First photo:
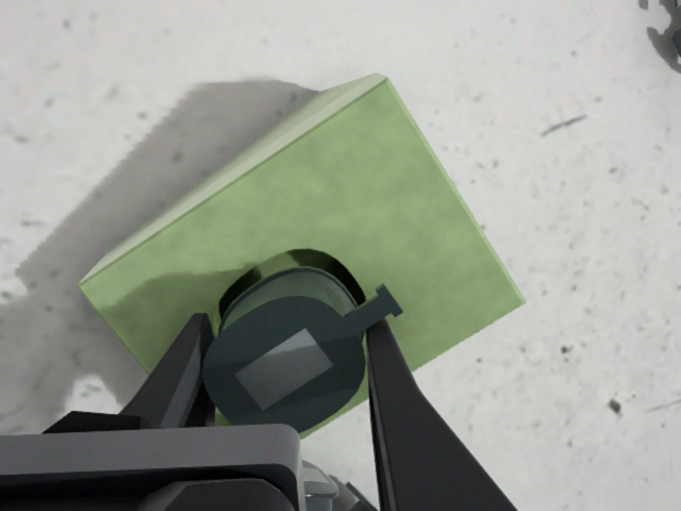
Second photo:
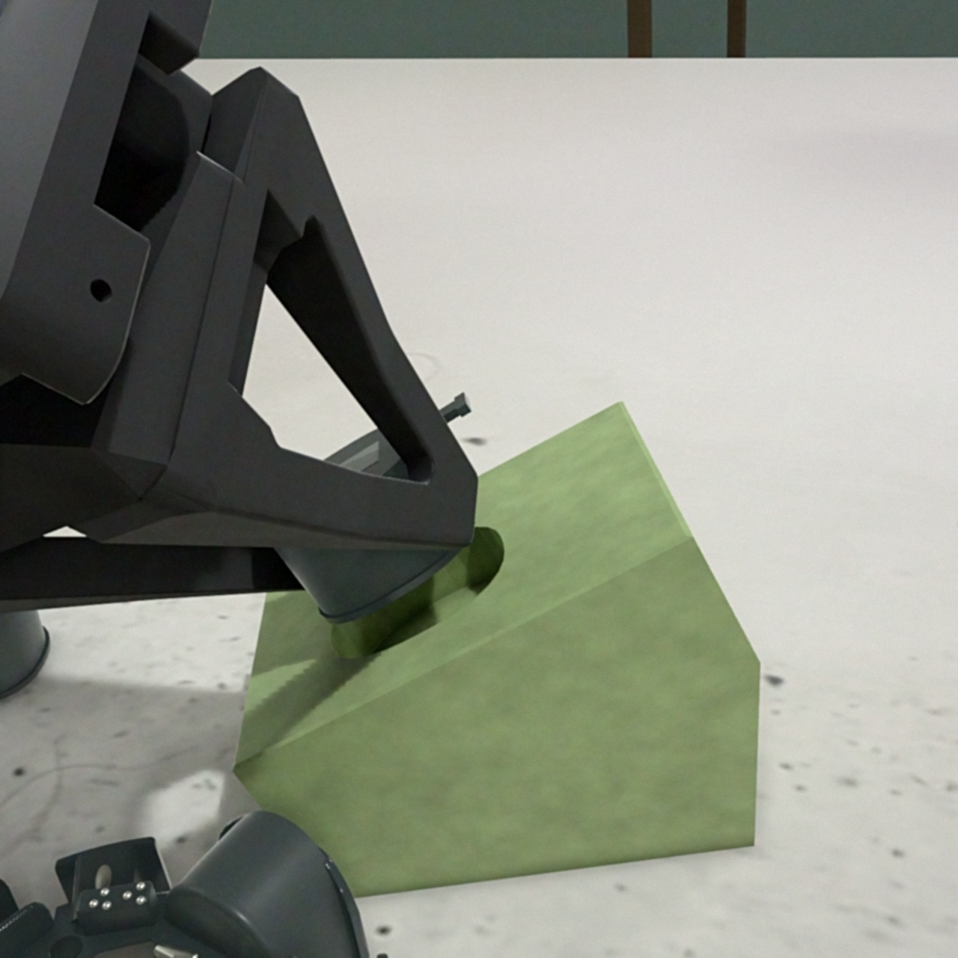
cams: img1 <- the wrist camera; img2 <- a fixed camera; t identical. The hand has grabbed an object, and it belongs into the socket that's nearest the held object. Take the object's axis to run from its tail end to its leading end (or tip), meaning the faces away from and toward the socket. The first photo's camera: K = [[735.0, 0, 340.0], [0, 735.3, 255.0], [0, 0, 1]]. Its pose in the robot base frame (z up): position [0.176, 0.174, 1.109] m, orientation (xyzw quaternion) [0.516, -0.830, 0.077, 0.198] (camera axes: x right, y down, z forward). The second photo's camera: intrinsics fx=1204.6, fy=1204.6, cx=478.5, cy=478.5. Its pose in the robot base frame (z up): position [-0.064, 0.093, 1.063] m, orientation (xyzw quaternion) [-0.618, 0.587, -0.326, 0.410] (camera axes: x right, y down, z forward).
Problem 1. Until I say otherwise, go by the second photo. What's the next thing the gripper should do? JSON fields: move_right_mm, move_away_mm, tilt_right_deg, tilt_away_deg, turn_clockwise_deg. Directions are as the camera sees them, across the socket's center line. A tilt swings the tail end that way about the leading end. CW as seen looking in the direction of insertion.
{"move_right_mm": 0.1, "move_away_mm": 0.2, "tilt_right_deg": 2, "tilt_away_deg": -2, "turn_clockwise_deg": 0}
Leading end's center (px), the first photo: (291, 332)
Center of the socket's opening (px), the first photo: (291, 321)
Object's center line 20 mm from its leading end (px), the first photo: (283, 369)
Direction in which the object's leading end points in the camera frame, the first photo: [0.01, -0.28, 0.96]
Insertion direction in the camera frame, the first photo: [-0.04, -0.27, 0.96]
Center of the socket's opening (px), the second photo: (416, 589)
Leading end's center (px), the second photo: (398, 563)
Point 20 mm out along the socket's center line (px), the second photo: (360, 505)
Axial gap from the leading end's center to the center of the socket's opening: 6.6 mm
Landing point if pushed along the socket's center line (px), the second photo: (416, 590)
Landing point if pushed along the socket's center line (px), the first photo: (291, 321)
